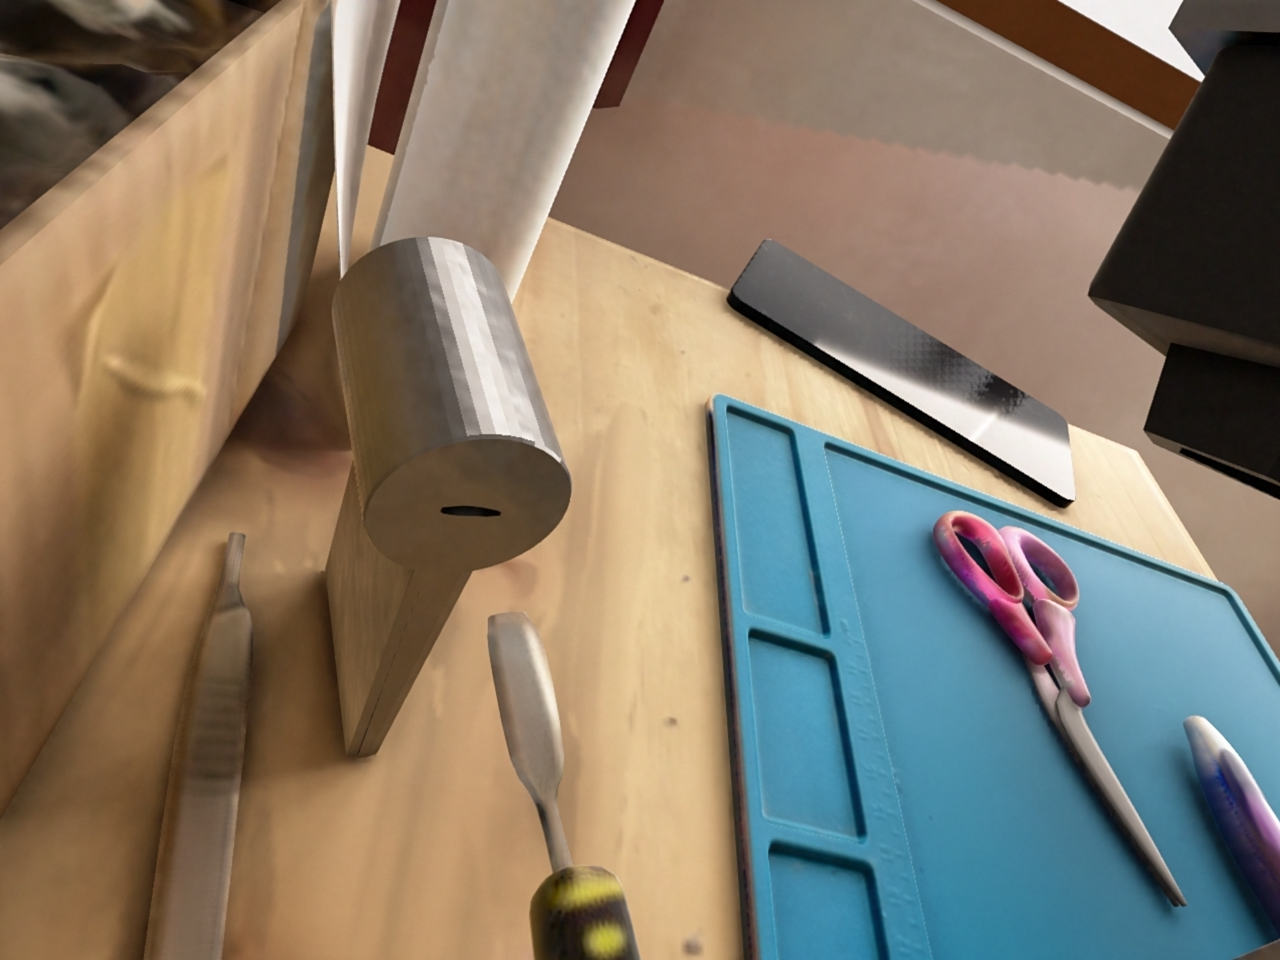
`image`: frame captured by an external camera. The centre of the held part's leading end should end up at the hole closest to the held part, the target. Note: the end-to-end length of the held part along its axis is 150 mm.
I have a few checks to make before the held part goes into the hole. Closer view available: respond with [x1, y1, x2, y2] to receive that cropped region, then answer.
[210, 370, 710, 870]
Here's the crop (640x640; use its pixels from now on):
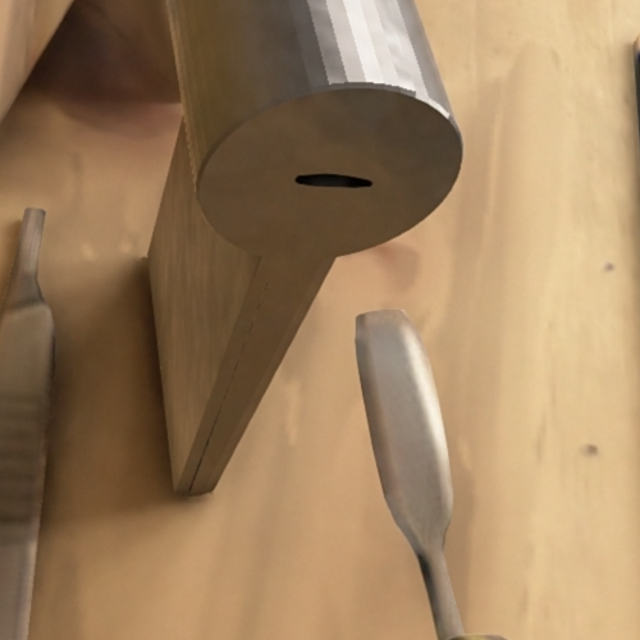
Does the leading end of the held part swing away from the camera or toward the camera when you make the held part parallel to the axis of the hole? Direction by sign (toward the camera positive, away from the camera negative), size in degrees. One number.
0
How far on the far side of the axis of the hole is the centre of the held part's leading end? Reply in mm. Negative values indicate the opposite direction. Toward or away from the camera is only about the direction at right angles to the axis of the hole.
5
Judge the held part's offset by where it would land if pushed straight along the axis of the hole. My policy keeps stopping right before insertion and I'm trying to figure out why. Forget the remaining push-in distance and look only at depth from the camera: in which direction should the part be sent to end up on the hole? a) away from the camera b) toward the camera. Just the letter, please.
b
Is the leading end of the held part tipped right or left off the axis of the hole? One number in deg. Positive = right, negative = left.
0
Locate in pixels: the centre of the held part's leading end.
(380, 310)
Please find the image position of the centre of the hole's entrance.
(335, 180)
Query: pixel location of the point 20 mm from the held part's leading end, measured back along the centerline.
(423, 483)
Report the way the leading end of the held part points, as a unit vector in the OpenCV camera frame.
[-0.29, -0.74, 0.60]
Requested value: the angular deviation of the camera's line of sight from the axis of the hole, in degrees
51°
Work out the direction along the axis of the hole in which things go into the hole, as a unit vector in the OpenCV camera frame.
[-0.30, -0.74, 0.61]
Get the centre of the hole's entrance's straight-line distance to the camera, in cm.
13.1 cm
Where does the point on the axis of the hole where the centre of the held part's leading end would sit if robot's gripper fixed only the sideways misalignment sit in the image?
(362, 290)
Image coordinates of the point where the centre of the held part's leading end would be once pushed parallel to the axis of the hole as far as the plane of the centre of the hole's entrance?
(353, 202)
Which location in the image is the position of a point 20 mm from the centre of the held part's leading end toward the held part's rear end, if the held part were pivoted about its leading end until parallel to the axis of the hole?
(424, 482)
